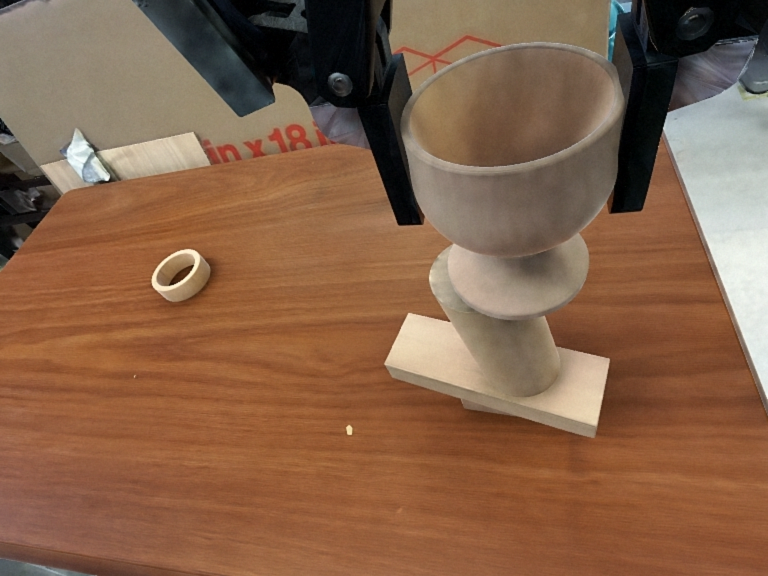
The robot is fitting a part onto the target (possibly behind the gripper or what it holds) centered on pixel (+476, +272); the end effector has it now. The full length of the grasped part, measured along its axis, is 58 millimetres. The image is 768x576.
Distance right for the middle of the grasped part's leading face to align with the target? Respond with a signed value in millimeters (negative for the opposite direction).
-12
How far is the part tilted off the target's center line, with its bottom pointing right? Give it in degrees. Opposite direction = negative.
-1
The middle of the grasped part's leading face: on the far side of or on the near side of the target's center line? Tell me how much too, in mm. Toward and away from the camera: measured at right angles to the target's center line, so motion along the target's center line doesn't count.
1 mm to the near side
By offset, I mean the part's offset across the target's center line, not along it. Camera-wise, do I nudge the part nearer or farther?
farther
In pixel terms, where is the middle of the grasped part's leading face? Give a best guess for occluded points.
[515, 266]
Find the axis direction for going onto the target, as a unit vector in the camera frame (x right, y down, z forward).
[0.28, 0.59, 0.75]
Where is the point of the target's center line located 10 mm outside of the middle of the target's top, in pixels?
[472, 251]
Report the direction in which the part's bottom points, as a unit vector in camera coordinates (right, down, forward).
[0.26, 0.58, 0.77]
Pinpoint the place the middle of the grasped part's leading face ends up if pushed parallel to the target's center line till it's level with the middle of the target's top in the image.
[515, 269]
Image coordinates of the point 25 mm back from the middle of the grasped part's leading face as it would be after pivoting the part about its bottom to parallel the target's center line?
[510, 207]
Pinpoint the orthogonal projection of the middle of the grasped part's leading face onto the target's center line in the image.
[475, 268]
